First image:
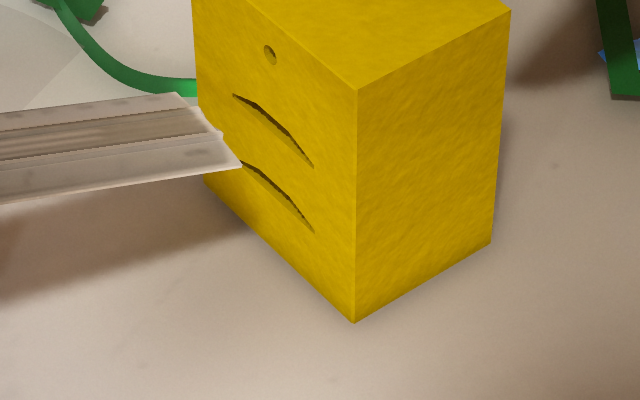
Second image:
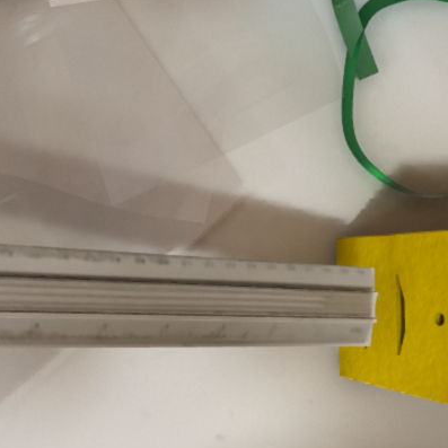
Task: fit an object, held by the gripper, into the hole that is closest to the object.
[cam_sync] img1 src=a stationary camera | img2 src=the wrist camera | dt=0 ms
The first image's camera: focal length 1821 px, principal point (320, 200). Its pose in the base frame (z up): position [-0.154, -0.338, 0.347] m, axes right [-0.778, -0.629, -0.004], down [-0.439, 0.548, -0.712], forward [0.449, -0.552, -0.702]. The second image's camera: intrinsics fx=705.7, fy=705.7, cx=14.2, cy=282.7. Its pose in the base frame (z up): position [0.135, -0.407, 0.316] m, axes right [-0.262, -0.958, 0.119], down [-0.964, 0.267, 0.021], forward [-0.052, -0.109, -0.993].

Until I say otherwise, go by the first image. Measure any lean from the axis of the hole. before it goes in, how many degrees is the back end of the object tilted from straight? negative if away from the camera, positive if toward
+11.0°
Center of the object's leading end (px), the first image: (209, 124)
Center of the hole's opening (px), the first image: (272, 124)
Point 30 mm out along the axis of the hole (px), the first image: (171, 177)
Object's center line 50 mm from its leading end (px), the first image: (24, 150)
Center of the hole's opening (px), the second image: (400, 315)
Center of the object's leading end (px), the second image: (373, 307)
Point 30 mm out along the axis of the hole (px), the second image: (332, 318)
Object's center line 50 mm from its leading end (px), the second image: (282, 304)
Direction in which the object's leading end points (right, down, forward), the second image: [0.90, 0.03, 0.43]
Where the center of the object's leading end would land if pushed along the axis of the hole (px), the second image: (409, 305)
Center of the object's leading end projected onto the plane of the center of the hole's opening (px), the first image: (261, 98)
